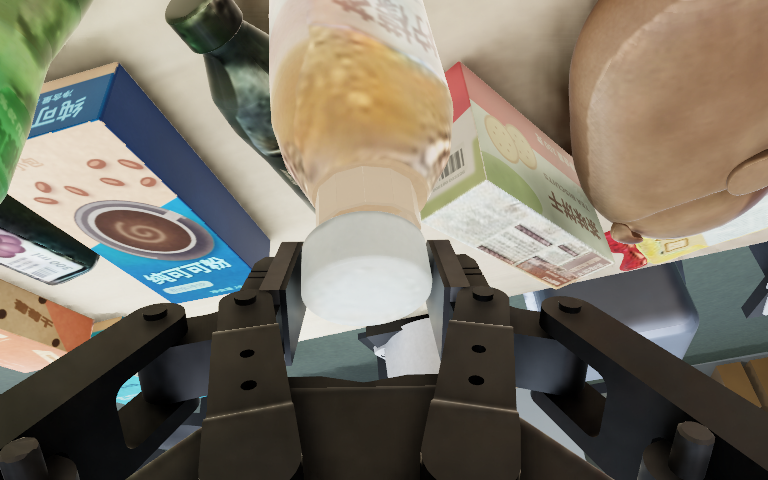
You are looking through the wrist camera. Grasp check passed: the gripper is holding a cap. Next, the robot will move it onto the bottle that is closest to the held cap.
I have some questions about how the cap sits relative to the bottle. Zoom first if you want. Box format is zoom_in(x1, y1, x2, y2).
zoom_in(270, 170, 480, 380)
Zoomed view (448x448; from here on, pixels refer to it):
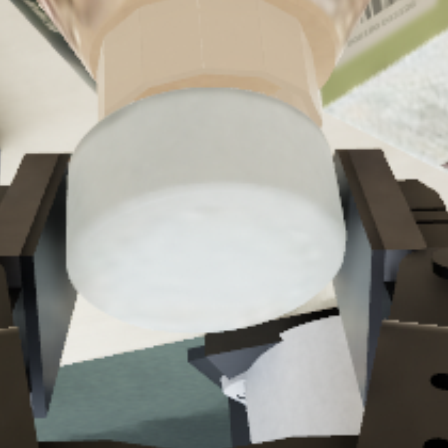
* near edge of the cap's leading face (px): (193, 84)
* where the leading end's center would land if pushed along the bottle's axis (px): (198, 143)
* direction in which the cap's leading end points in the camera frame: [-0.09, -0.79, 0.61]
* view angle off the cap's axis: 53°
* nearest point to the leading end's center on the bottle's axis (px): (213, 163)
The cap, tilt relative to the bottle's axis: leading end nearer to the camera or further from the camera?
further
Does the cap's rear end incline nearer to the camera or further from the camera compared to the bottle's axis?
nearer
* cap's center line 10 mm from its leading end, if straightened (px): (204, 231)
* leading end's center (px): (200, 171)
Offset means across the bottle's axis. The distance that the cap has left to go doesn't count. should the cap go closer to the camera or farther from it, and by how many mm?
closer to the camera, 2 mm
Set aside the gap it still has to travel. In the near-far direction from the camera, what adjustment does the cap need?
Move it nearer the camera.
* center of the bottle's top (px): (211, 135)
